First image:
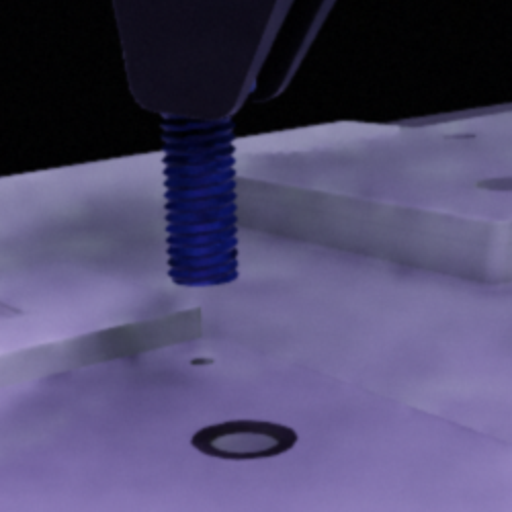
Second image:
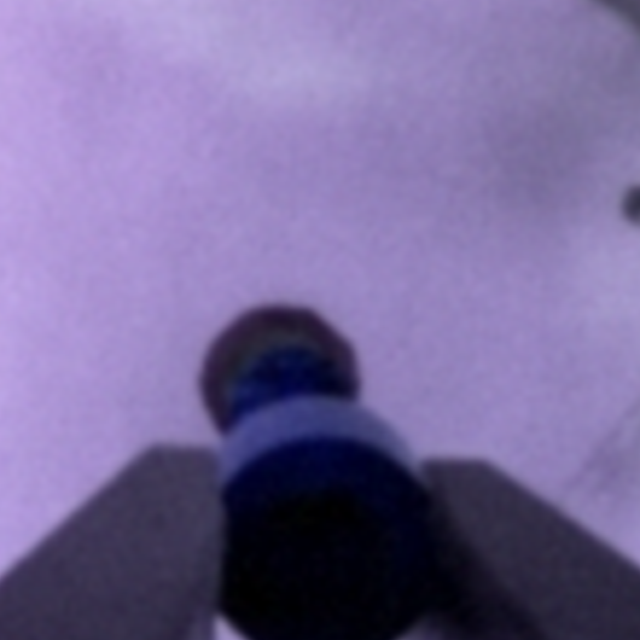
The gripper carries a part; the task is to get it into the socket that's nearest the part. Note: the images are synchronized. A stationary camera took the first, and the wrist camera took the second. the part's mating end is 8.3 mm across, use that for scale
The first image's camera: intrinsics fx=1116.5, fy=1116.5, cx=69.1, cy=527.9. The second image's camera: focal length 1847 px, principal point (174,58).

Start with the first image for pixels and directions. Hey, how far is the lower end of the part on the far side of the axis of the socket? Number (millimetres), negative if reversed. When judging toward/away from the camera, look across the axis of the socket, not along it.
1.0

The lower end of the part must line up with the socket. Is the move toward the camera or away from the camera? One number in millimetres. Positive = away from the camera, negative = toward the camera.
-1.0
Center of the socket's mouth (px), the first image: (244,439)
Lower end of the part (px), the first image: (203,277)
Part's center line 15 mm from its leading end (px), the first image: (198,144)
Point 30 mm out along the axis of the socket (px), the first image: (242,192)
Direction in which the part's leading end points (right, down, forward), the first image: [0.09, 0.89, 0.45]
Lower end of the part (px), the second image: (292,403)
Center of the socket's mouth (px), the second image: (280,385)
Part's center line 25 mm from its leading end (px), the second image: (319,534)
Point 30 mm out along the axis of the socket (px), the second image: (307,522)
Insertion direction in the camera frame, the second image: [0.00, -0.11, 0.99]
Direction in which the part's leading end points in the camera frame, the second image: [0.01, -0.10, 0.99]
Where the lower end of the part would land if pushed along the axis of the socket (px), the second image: (276,326)
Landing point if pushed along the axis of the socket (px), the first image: (206,437)
